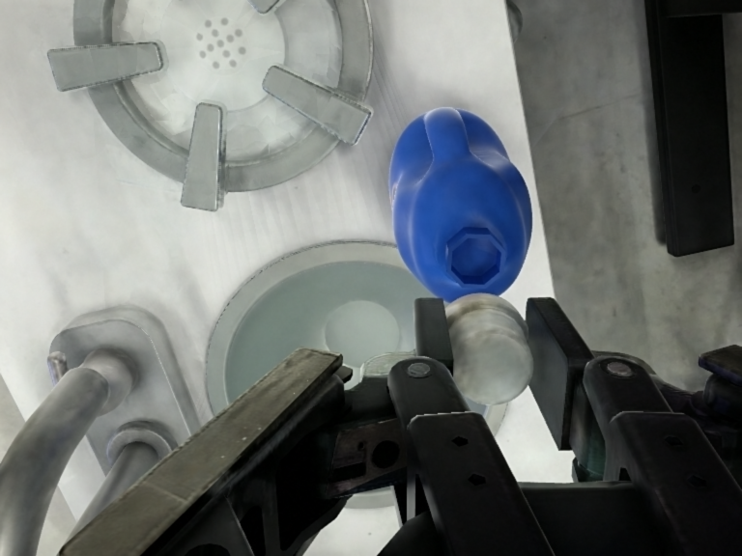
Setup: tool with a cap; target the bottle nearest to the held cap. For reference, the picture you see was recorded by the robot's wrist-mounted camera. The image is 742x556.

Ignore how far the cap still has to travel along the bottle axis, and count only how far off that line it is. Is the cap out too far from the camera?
Yes
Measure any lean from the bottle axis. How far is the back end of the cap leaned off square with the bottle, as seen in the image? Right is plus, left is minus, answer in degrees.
3°
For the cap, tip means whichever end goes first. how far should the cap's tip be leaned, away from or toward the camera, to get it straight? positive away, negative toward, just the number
-7°
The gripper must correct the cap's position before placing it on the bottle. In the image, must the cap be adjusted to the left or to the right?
To the right
